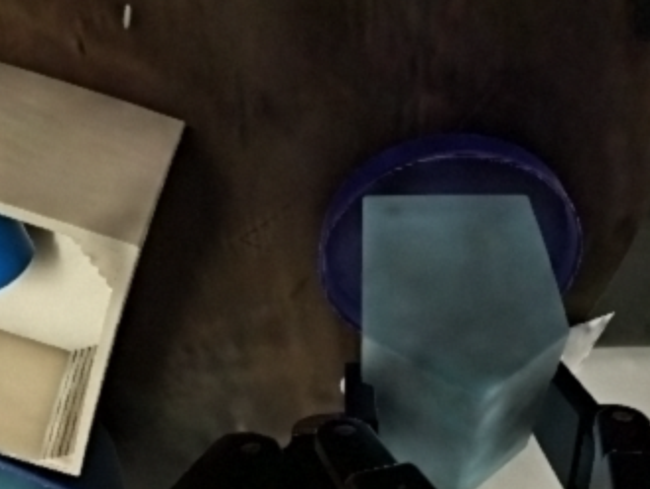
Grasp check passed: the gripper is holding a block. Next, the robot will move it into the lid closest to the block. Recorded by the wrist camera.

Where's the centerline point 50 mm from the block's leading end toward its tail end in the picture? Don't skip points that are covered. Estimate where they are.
(461, 386)
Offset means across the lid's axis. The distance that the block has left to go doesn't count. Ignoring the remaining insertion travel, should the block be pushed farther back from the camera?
Yes.
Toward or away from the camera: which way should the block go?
Away from the camera
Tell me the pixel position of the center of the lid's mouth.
(453, 268)
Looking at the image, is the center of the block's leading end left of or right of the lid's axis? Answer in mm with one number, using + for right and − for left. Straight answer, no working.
-3.9
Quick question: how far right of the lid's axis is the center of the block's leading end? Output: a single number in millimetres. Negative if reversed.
-3.9
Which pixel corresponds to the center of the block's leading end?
(439, 257)
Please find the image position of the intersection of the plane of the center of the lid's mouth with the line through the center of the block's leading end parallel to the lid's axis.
(434, 232)
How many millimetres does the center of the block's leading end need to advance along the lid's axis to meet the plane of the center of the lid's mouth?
12.8 mm
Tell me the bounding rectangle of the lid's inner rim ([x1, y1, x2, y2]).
[324, 157, 578, 351]
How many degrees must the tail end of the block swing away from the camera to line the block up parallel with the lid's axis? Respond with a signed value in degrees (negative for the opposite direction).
-0.2
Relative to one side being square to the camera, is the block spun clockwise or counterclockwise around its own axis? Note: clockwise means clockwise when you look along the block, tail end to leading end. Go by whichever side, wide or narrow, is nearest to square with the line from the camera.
clockwise
